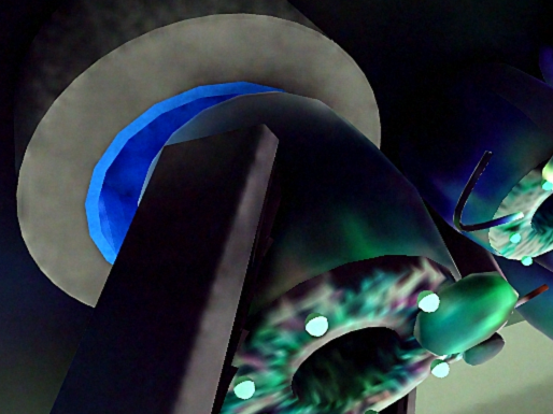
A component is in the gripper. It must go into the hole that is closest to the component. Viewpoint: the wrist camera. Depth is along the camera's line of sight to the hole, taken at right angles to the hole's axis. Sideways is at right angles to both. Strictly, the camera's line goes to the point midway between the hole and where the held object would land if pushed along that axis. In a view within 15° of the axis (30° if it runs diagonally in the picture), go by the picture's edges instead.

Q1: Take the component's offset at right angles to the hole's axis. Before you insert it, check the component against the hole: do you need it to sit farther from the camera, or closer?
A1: Farther
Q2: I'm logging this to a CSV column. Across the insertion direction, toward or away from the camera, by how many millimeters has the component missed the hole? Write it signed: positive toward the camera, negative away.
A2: 2.2
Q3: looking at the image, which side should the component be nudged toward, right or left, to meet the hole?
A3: left
